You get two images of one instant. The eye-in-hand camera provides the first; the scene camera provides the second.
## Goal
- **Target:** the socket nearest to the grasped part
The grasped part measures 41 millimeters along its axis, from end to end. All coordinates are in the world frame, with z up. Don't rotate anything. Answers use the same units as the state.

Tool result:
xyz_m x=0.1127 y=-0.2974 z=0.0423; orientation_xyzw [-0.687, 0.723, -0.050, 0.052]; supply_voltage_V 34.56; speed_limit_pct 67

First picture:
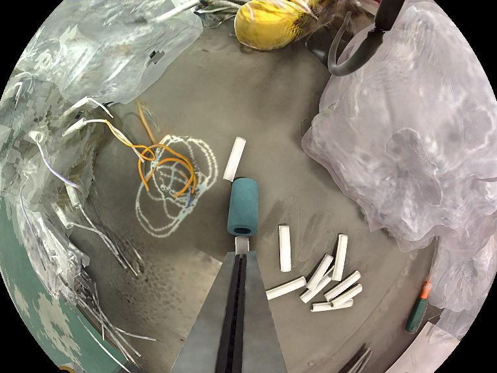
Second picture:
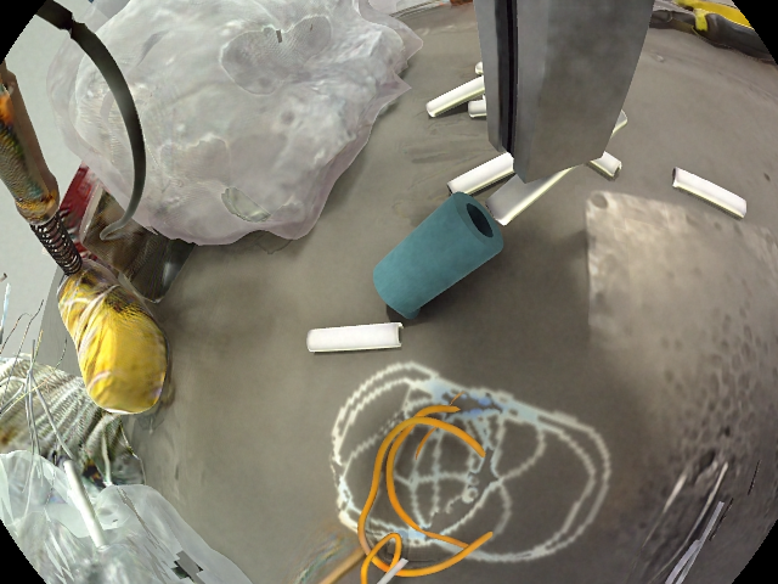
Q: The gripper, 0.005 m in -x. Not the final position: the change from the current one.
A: x=-0.0050 y=0.0000 z=0.0000

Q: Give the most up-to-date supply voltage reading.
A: 34.56 V
